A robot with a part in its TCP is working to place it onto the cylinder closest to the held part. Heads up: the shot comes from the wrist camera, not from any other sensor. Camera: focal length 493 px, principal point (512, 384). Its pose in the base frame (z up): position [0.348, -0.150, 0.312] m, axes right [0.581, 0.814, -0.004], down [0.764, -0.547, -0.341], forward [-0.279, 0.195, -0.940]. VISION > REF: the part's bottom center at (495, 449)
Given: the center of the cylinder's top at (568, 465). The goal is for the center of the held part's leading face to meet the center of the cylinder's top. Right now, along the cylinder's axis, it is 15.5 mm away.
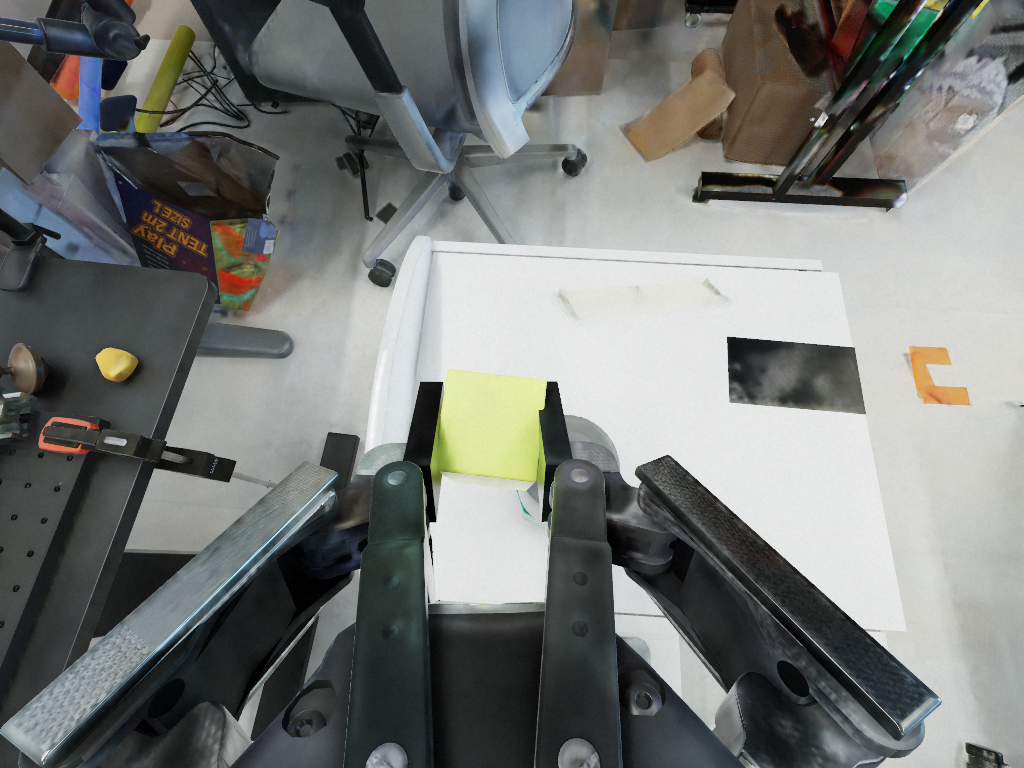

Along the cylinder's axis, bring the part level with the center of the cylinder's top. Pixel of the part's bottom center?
(496, 457)

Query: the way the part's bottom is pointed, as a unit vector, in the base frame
[-0.09, 0.04, -1.00]

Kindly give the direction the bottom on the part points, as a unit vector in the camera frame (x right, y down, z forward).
[-0.01, 0.25, 0.97]

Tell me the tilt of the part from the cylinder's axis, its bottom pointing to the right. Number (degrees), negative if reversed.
-1.0

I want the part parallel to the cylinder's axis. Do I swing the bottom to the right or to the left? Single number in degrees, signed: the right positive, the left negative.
1.0

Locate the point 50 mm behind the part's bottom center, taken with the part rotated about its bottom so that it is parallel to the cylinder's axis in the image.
(489, 413)

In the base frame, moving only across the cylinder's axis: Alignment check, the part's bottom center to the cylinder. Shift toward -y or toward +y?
+y

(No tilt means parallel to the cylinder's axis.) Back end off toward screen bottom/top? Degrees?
Toward screen bottom, 5.5°

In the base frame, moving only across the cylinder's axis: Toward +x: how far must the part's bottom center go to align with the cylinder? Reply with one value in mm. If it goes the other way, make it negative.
20.8

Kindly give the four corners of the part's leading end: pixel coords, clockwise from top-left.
(464, 409), (534, 417), (527, 491), (453, 482)

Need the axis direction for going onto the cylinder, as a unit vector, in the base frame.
[0.00, 0.00, -1.00]

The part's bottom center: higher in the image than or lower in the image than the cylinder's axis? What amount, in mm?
higher, 3.6 mm

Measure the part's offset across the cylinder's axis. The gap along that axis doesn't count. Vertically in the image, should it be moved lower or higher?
Lower

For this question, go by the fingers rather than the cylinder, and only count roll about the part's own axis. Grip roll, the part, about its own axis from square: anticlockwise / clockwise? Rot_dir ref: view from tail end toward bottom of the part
clockwise
